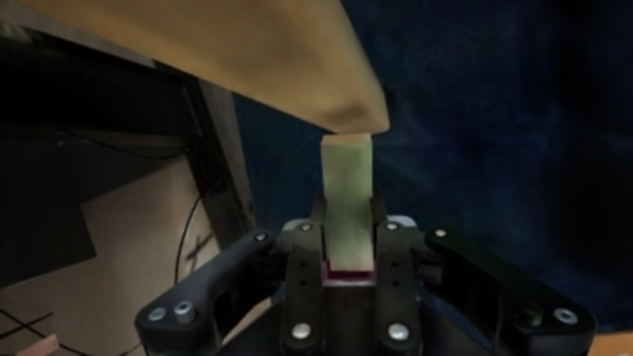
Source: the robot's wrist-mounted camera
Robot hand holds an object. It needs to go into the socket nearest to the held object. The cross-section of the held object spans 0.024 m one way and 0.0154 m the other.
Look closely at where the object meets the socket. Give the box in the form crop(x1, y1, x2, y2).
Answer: crop(270, 80, 470, 280)
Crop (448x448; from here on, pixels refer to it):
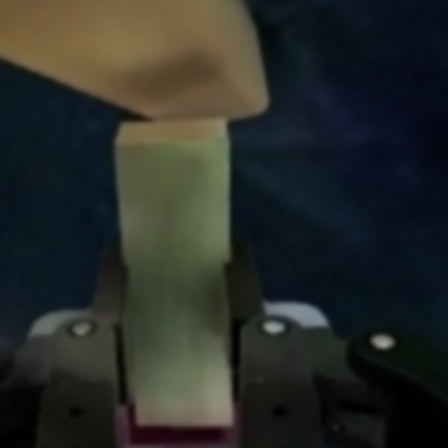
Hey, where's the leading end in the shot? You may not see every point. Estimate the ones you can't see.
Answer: (185, 407)
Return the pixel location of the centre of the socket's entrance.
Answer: (175, 421)
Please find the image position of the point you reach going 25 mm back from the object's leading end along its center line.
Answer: (181, 325)
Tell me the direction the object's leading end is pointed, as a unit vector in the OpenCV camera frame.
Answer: [0.08, 0.91, 0.41]
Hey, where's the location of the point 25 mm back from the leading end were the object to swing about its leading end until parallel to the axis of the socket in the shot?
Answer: (181, 326)
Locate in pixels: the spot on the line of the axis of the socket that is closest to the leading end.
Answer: (174, 414)
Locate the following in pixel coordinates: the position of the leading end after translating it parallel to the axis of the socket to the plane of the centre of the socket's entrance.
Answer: (185, 414)
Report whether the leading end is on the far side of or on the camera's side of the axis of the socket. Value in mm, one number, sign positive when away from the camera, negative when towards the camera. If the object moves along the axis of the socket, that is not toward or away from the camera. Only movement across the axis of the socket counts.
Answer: 3
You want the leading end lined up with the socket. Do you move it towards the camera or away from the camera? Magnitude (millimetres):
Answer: 3 mm towards
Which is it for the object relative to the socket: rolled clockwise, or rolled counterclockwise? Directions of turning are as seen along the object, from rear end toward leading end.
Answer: Clockwise
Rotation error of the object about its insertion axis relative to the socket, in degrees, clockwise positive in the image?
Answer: +5
